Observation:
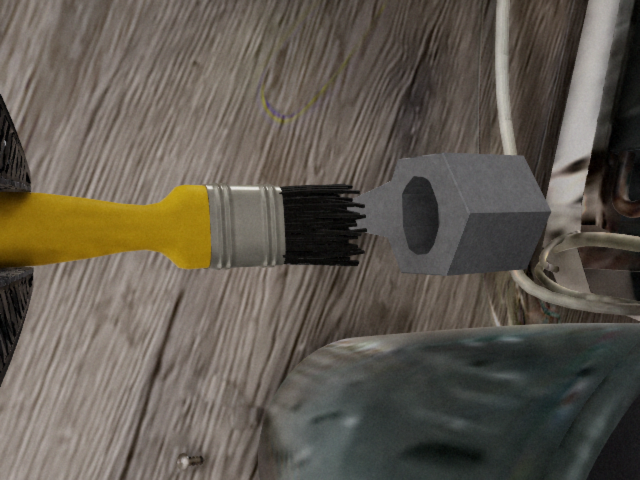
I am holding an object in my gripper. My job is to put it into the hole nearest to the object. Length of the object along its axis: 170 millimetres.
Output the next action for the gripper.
Shift the object 2.7 mm toward the top of the picture. Then guide it straight in.
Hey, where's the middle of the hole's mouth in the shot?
(420, 215)
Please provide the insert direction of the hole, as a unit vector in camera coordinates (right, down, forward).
[0.84, -0.04, 0.53]
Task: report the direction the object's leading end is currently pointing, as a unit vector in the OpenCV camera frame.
[0.83, -0.02, 0.56]
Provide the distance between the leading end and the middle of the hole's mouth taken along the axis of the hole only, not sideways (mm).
30.2
